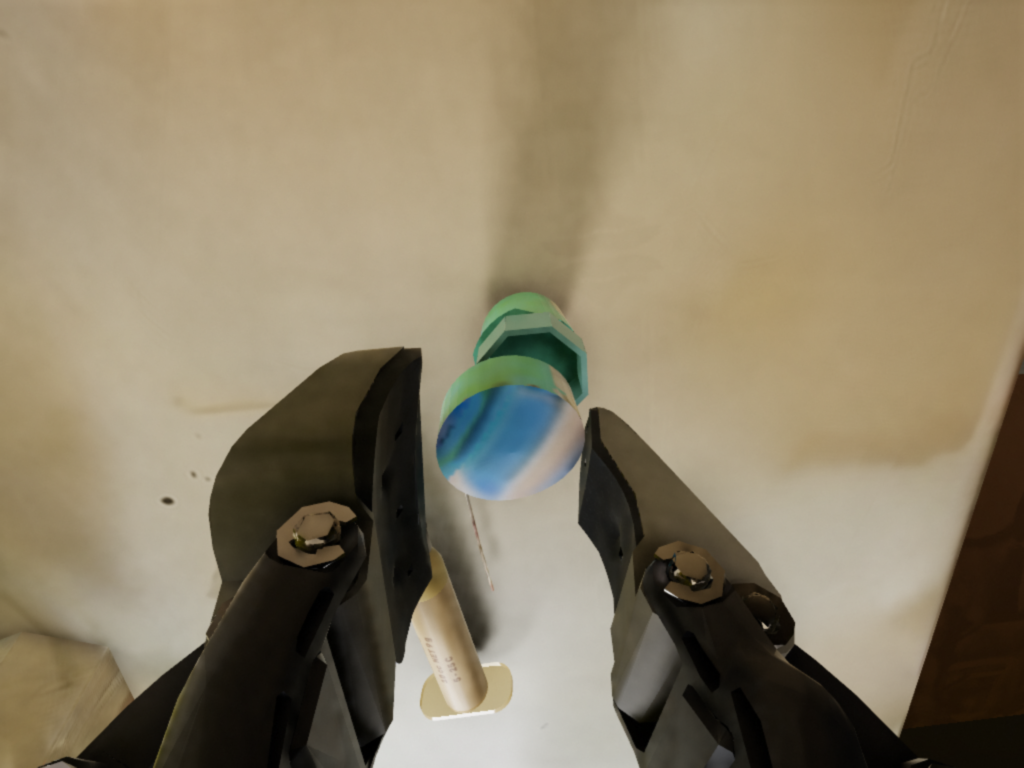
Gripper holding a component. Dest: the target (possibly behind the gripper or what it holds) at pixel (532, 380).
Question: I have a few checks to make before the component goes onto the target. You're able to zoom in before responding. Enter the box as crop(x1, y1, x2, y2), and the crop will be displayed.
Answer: crop(350, 290, 650, 590)
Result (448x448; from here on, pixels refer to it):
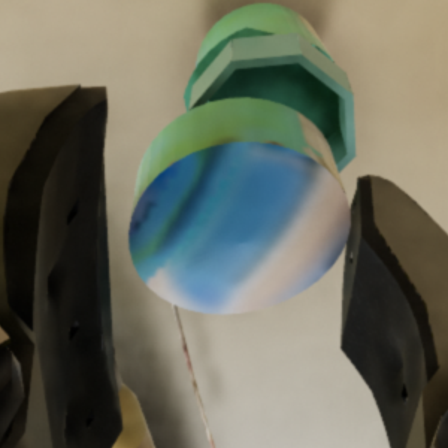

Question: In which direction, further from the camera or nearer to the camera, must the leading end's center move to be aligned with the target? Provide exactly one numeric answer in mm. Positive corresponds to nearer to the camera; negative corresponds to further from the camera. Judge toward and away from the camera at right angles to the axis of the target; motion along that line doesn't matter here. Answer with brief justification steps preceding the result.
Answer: Leading end at (234,185), target at (273,134)
Gap along the axis ≈ 6.1 mm
Pushed straight on, it lands at (234,166)
Its miss has a component of 30.8 px further from the camera
Scale that way ≈ 5.44 px/mm
Offset = 30.8 / 5.44 = 5.7 mm
Answer: 5.7

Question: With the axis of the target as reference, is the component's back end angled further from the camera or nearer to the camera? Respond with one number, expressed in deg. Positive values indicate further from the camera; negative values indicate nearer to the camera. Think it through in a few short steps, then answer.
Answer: Leading end at (234,185)
10 mm back along its center line: (234,224)
If it were straight, that would be at (233,220)
The difference has a component of 4.1 px further from the camera
At about 5.78 px/mm, that's 4.1 / 5.78 = 0.7 mm
Its back end leans asin(0.7 / 10) = 4° that way, so its leading end points nearer to the camera
Answer: 4

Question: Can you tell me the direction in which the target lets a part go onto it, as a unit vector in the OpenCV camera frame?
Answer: [0.00, -0.45, 0.89]

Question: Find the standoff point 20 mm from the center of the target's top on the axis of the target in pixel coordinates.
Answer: (278,200)

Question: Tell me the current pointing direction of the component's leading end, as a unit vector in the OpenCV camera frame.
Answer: [-0.01, -0.52, 0.86]

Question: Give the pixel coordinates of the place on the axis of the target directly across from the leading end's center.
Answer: (274,152)
